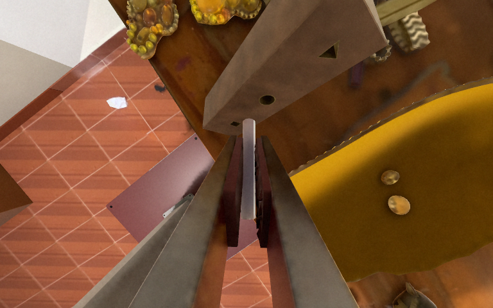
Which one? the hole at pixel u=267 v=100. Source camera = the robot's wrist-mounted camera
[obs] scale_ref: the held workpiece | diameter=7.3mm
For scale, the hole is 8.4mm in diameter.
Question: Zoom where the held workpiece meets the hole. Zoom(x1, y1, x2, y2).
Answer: zoom(200, 80, 310, 190)
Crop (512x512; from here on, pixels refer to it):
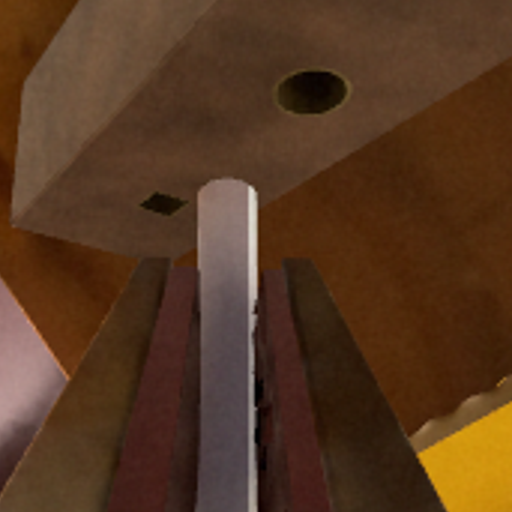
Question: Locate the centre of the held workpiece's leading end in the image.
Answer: (227, 191)
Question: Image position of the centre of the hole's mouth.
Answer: (311, 93)
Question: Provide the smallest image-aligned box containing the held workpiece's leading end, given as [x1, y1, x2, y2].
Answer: [198, 176, 255, 204]
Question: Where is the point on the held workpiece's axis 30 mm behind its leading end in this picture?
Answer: (225, 425)
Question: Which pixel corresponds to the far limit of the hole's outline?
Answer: (309, 114)
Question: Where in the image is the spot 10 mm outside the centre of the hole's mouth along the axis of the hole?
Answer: (313, 168)
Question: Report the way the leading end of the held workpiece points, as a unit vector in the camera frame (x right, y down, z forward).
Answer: [0.01, -0.96, 0.27]
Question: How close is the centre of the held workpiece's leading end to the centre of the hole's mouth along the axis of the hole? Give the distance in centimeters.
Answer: 0.8 cm
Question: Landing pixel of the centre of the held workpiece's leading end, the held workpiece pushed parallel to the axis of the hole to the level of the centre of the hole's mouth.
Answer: (227, 133)
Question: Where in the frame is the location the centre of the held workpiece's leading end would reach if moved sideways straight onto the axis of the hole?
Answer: (313, 156)
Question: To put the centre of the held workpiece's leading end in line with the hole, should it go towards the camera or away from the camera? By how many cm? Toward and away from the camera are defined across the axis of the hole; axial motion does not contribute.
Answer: Towards, 0.8 cm
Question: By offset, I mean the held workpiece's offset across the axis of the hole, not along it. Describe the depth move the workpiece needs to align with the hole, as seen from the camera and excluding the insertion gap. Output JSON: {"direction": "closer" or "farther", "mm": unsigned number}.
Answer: {"direction": "closer", "mm": 8}
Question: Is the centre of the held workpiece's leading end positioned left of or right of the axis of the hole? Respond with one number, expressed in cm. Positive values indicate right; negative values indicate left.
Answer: -1.0
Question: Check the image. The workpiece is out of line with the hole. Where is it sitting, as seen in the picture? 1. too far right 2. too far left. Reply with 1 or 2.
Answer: 2
